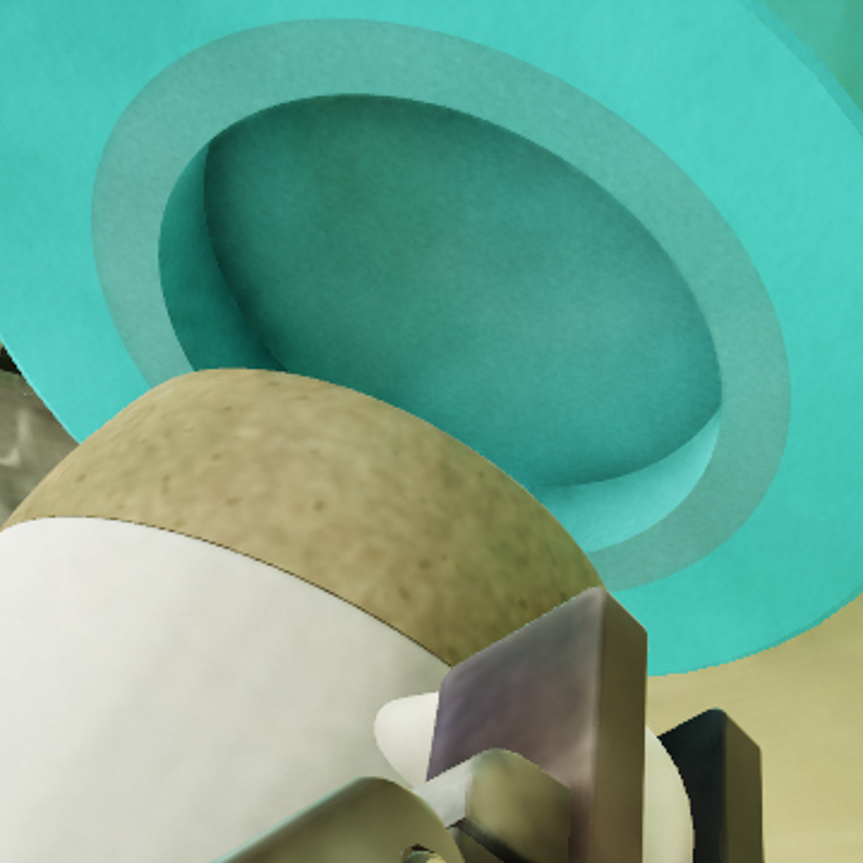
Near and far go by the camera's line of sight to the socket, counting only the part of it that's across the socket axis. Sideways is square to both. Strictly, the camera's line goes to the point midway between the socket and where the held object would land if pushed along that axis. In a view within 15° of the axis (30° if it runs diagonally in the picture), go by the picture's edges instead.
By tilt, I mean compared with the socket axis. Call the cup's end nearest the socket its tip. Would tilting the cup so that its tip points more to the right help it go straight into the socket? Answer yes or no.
no
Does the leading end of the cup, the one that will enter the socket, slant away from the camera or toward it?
toward
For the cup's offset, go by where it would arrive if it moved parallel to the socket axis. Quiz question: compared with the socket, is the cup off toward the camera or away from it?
Away from it
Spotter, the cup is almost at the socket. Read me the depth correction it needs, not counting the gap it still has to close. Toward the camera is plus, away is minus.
+12.1 mm
